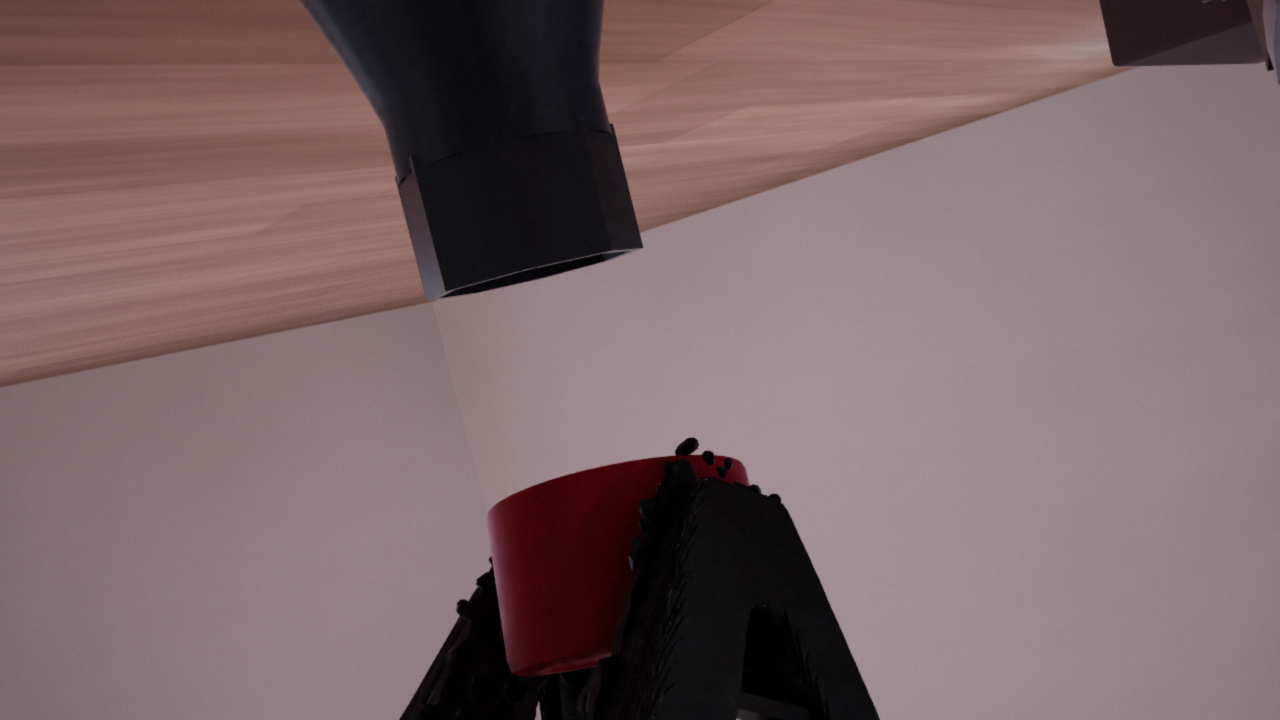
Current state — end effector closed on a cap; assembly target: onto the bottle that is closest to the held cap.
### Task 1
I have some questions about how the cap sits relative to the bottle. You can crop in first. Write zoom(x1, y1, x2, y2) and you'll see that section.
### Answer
zoom(270, 130, 850, 710)
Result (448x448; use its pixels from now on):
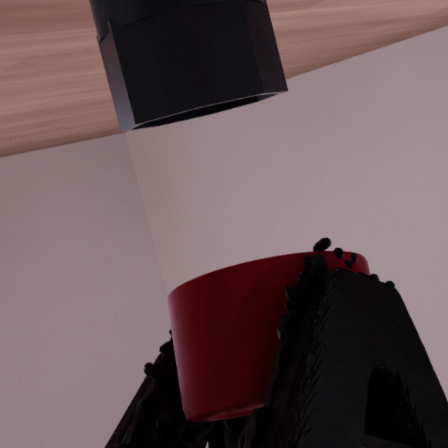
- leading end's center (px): (267, 279)
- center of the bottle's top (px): (204, 111)
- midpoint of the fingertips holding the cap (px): (281, 299)
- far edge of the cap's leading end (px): (268, 298)
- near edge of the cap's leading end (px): (266, 256)
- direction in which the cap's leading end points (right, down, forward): [-0.19, -0.93, 0.32]
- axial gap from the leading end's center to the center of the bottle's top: 28.1 mm
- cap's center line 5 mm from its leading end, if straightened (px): (275, 310)
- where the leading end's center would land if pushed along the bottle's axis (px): (224, 107)

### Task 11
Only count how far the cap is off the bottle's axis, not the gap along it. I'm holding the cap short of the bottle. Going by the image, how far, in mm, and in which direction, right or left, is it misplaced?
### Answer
3.2 mm, right

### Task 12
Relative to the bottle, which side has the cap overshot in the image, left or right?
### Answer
Right

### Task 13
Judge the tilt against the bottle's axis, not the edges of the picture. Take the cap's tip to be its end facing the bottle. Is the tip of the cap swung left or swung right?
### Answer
It's swung right.

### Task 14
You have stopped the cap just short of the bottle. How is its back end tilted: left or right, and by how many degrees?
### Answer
Left, 3°

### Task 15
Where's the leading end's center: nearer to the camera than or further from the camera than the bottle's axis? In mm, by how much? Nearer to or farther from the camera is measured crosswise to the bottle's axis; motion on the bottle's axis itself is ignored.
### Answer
Unclear from this view: probably between 3.0 mm nearer and 8.0 mm further. I'd look again from closer, or from another side.

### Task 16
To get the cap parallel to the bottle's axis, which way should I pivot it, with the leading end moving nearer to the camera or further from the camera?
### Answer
nearer

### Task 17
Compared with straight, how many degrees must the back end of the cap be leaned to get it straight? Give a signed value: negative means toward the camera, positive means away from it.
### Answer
+21°
